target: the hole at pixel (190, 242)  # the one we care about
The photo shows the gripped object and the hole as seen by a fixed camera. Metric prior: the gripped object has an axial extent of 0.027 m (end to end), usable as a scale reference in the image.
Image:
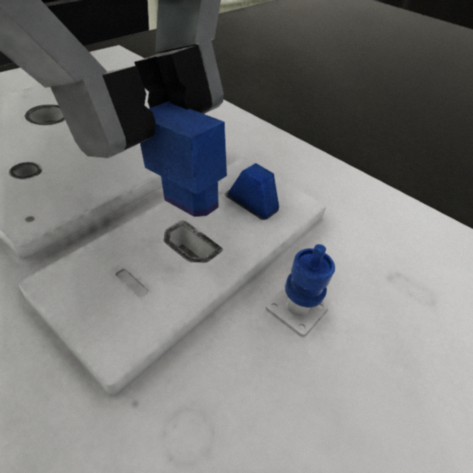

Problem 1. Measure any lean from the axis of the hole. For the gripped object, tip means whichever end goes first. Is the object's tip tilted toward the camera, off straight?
Yes.
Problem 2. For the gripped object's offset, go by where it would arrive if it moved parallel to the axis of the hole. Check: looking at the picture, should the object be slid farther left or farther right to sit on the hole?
Farther right
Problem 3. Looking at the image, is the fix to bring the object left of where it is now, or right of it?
The fix is to bring it right.
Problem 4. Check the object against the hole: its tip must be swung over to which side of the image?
Left
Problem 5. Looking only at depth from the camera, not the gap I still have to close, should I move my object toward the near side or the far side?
Toward the far side.
